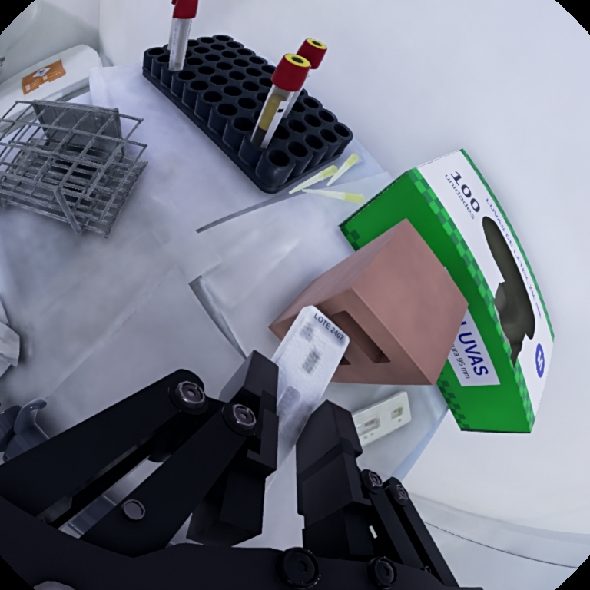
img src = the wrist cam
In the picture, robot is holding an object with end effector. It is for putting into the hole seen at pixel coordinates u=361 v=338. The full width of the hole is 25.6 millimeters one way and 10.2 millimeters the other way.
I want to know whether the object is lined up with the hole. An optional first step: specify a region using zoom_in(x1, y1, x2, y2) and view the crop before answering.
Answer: zoom_in(200, 200, 430, 430)
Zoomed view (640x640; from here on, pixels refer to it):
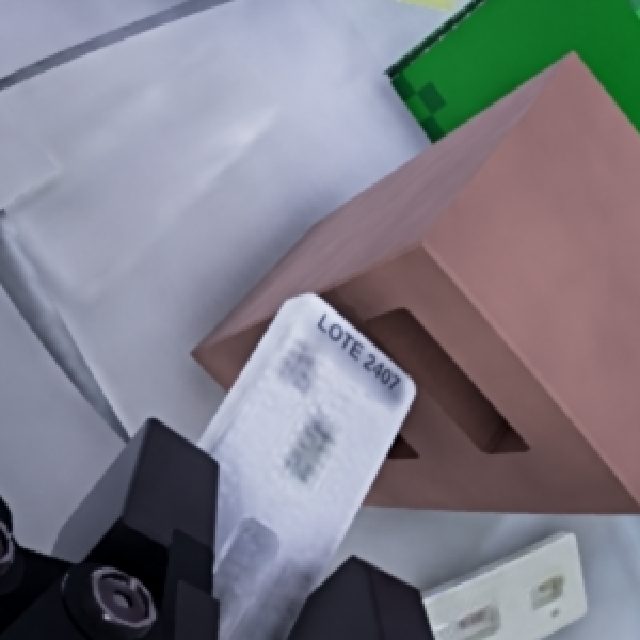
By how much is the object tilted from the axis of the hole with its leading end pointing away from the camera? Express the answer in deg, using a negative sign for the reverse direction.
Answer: -0.8
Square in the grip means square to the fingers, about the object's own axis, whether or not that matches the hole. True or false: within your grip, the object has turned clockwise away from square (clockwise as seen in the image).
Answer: True
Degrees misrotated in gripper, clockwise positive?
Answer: +5.5°
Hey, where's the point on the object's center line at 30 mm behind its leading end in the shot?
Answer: [236, 555]
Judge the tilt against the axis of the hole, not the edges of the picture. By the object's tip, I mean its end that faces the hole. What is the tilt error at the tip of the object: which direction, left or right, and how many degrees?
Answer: Left, 10.2°
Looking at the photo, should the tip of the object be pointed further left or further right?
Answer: It should be pointed further right.
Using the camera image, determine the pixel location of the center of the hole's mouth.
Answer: [448, 386]
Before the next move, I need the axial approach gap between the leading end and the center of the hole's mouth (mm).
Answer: 3.5 mm
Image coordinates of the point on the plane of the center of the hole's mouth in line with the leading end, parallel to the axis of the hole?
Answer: [372, 321]
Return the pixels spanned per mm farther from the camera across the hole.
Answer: 3.8
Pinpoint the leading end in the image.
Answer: [357, 340]
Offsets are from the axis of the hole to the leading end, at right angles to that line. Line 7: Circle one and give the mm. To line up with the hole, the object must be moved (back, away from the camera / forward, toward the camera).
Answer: Back, away from the camera, 1.5 mm
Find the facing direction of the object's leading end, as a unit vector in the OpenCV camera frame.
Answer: [0.48, -0.74, 0.46]
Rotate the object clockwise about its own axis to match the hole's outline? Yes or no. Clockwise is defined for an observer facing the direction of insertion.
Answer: no
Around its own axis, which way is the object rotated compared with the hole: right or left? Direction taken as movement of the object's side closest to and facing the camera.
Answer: right
